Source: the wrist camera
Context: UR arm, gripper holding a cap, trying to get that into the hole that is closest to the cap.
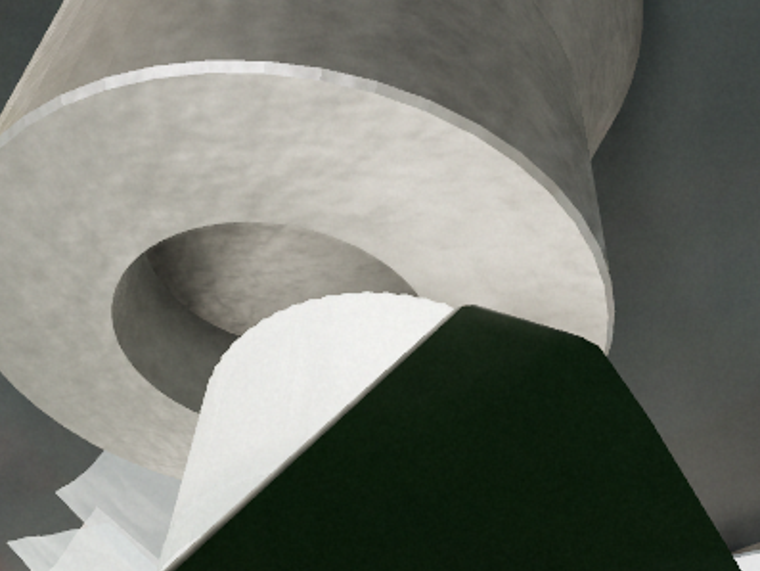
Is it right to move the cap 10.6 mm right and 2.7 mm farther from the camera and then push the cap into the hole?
Not yet. That move goes the wrong way. Tilt the cap's rear end 6° farther from the camera, pivoting on its leading end. Move the cap 10.6 mm left and 2.7 mm farther from the camera. Then push it straight in.
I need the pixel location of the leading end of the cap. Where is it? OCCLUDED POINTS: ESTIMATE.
(376, 415)
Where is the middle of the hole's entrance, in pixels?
(272, 342)
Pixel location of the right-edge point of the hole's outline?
(438, 362)
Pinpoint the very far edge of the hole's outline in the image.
(268, 433)
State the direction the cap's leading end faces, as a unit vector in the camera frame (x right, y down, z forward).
[0.10, -0.65, 0.75]
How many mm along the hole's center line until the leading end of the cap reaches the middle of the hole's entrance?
8.8 mm
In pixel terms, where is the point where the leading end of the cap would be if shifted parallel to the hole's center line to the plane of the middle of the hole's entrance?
(381, 338)
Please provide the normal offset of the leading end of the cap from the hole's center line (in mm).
10.9
